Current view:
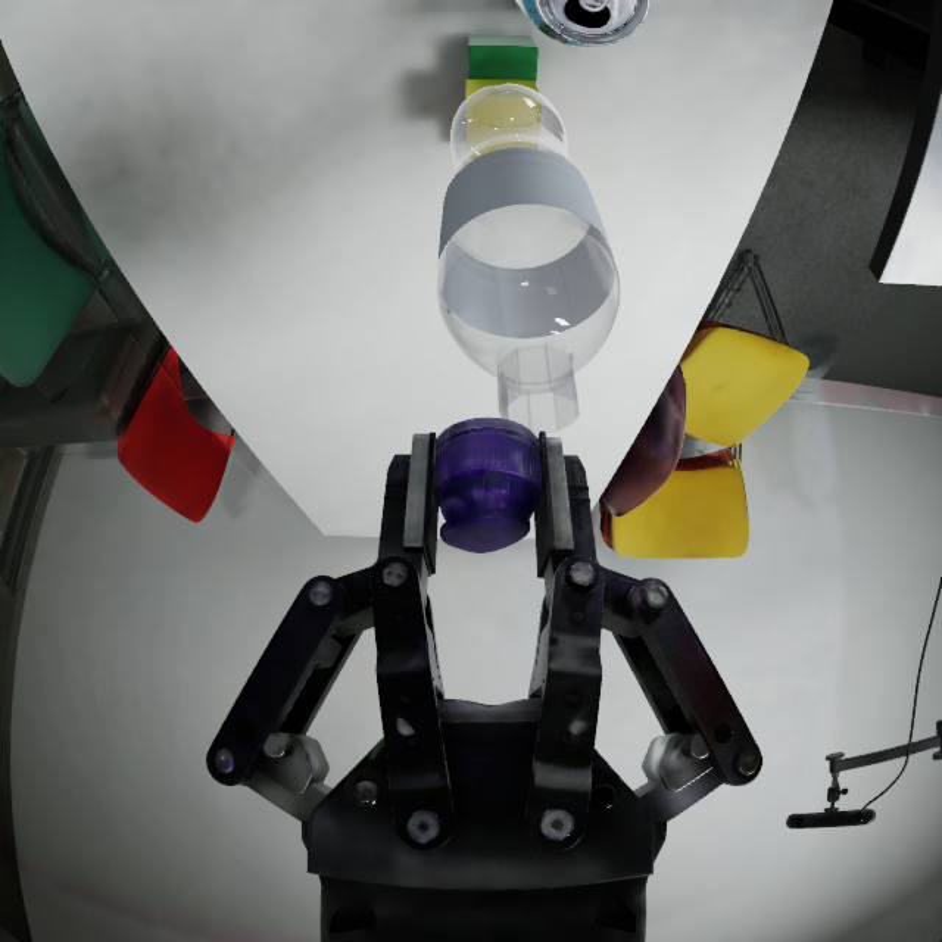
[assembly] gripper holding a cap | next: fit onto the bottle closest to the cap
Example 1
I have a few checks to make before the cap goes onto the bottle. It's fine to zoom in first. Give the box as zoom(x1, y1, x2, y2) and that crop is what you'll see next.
zoom(310, 330, 630, 650)
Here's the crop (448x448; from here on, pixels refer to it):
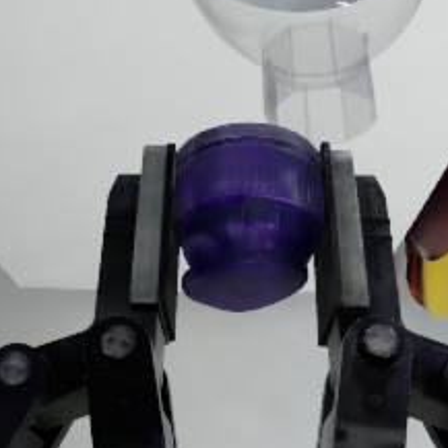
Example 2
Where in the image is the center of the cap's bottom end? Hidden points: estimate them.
(247, 168)
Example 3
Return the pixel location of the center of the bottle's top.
(321, 117)
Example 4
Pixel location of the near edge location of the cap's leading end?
(241, 121)
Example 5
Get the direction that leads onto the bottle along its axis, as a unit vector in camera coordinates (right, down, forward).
[0.01, -0.90, 0.44]
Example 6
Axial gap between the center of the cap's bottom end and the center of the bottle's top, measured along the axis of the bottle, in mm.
14.0 mm
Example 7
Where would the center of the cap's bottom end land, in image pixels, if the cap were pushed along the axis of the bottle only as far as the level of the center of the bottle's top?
(246, 113)
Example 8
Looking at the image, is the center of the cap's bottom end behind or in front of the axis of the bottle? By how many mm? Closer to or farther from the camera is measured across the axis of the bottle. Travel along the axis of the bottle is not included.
in front, 3.1 mm
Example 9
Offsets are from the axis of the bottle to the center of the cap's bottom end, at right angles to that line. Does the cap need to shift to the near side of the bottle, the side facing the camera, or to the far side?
far
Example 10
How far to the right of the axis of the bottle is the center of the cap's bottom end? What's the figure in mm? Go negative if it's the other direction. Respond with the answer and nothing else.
-16.9
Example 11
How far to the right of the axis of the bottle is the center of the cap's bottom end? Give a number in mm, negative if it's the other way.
-16.9
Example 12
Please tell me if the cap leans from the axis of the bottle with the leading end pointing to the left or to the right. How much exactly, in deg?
0°
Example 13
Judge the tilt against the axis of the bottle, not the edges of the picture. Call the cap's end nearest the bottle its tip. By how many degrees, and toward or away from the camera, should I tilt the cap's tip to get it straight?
6 degrees, toward the camera.
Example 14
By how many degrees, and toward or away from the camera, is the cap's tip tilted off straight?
6 degrees, away from the camera.
